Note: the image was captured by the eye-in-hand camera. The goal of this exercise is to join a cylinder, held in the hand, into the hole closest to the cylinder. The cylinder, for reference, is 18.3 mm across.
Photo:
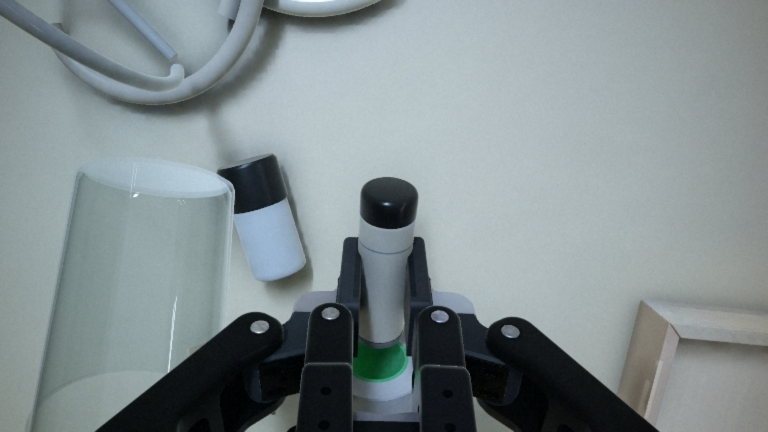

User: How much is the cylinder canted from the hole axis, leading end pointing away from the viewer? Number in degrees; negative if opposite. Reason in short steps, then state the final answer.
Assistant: If it were straight, the cylinder would be seen about 47° from end-on
It's seen about 46° from end-on
Its back end leans 47 - 46 = 1° toward the viewer, so its leading end points away from the viewer
Final answer: 1
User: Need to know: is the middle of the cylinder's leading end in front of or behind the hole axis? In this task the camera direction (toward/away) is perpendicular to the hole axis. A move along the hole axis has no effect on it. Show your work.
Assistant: Leading end at [378, 331], hole at [375, 356]
Gap along the axis ≈ 8.5 mm
Pushed straight in, it lands at [377, 348]
Its miss has a component of 8.8 px away from the viewer
Scale that way ≈ 1.97 px/mm
Offset = 8.8 / 1.97 = 4.5 mm
Final answer: Behind
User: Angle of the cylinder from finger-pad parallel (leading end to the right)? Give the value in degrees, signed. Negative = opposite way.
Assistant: -1
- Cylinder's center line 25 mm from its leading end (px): [382, 277]
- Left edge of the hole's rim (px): [346, 354]
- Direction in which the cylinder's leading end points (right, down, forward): [-0.07, 0.84, 0.53]
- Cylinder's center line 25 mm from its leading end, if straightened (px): [382, 277]
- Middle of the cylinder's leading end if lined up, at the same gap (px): [376, 339]
